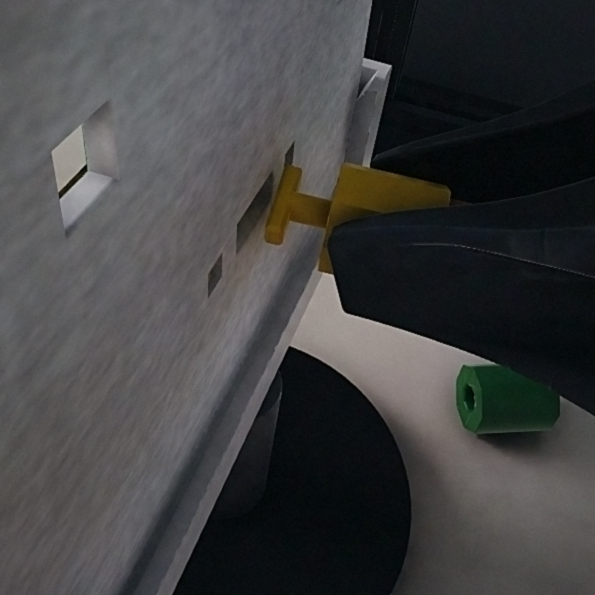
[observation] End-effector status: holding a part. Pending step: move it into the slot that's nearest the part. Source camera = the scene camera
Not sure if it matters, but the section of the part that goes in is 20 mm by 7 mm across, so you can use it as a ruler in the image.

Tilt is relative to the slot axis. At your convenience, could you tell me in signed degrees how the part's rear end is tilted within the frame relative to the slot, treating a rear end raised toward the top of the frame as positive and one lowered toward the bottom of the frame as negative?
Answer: +2.5°
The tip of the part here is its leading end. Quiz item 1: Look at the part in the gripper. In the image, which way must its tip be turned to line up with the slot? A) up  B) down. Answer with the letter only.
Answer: A
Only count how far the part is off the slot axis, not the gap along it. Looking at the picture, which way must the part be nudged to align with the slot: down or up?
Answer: Down
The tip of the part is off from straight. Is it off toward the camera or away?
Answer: toward
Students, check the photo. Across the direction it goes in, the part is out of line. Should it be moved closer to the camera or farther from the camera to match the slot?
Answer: Closer
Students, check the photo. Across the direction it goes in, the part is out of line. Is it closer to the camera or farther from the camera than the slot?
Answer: Farther
